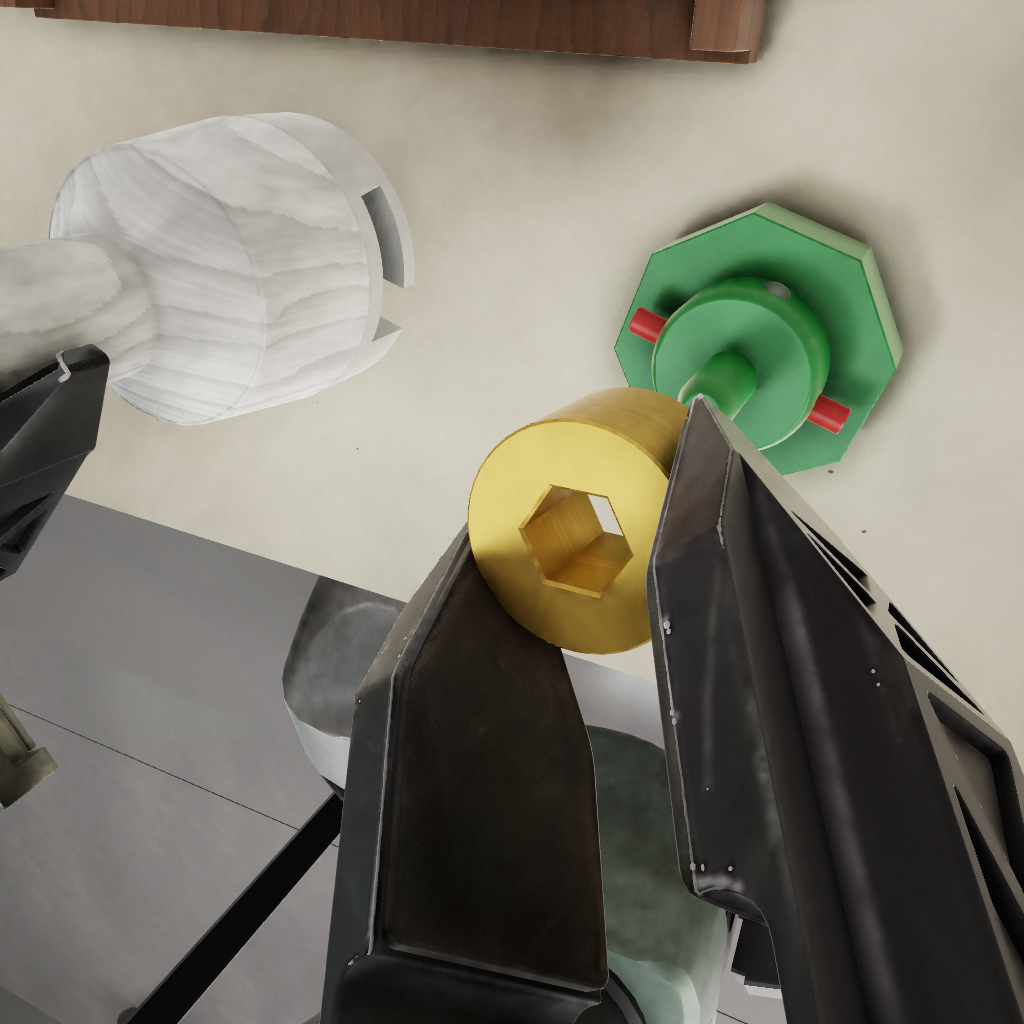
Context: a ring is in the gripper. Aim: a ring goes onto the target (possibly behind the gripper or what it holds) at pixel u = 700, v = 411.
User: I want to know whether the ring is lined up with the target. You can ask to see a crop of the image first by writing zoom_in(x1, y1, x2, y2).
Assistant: zoom_in(400, 290, 740, 630)
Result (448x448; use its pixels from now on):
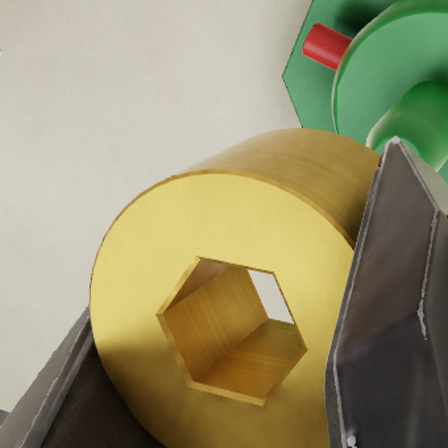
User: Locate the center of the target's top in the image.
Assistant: [396, 160]
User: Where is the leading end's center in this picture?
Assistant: [306, 269]
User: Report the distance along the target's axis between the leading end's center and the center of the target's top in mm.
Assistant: 33.3 mm
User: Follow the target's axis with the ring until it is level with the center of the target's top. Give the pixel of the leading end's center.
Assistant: [406, 150]
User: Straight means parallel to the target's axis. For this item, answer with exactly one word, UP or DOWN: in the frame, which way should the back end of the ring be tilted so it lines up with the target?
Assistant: DOWN
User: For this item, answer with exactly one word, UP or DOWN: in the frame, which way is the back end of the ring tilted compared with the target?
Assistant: UP
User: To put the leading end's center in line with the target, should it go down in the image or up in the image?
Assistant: down
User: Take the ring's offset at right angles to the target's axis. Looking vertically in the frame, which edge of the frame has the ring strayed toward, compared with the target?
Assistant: The top edge
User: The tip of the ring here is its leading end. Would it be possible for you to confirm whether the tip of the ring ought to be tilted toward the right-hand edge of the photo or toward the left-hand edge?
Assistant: It ought to be tilted toward the left-hand edge.
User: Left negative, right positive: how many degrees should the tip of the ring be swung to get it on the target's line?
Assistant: -2°
